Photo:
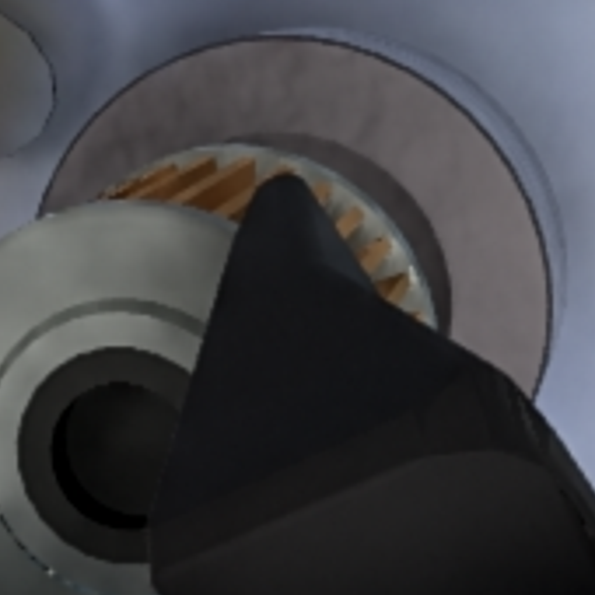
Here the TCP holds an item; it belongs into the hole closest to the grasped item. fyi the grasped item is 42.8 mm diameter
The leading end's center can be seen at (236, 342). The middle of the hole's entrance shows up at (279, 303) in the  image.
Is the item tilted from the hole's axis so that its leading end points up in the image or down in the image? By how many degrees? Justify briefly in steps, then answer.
Leading end at (236, 342)
30 mm back along its center line: (174, 405)
If it were straight, that would be at (170, 397)
The difference has a component of 7.4 px down in the image
At about 10.42 px/mm, that's 7.4 / 10.42 = 0.7 mm
Its rear end leans asin(0.7 / 30) = 1° that way, so its leading end points up in the image
Answer: 1° up
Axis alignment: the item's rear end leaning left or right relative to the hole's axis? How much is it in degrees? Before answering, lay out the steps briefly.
Leading end at (236, 342)
30 mm back along its center line: (174, 405)
If it were straight, that would be at (170, 397)
The difference has a component of 4.2 px right
At about 10.33 px/mm, that's 4.2 / 10.33 = 0.4 mm
Its rear end leans asin(0.4 / 30) = 1° that way, so its leading end points left
Answer: 1° right
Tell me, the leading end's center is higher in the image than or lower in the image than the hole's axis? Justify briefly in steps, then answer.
Leading end at (236, 342), hole at (279, 303)
Gap along the axis ≈ 45.3 mm
Pushed straight in, it lands at (310, 281)
Its miss has a component of 22.7 px up in the image
Scale that way ≈ 7.7 px/mm
Offset = 22.7 / 7.7 = 2.9 mm
Answer: higher
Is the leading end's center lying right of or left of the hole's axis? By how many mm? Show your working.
Leading end at (236, 342), hole at (279, 303)
Gap along the axis ≈ 45.3 mm
Pushed straight in, it lands at (310, 281)
Its miss has a component of 31.2 px right
Scale that way ≈ 7.7 px/mm
Offset = 31.2 / 7.7 = 4.1 mm
Answer: 4.1 mm right
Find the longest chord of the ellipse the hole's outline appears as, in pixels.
346
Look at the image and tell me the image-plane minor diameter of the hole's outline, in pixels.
331
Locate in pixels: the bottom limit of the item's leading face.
(235, 536)
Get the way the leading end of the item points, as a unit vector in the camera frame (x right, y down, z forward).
[0.26, -0.14, 0.95]
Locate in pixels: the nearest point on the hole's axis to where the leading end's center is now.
(199, 367)
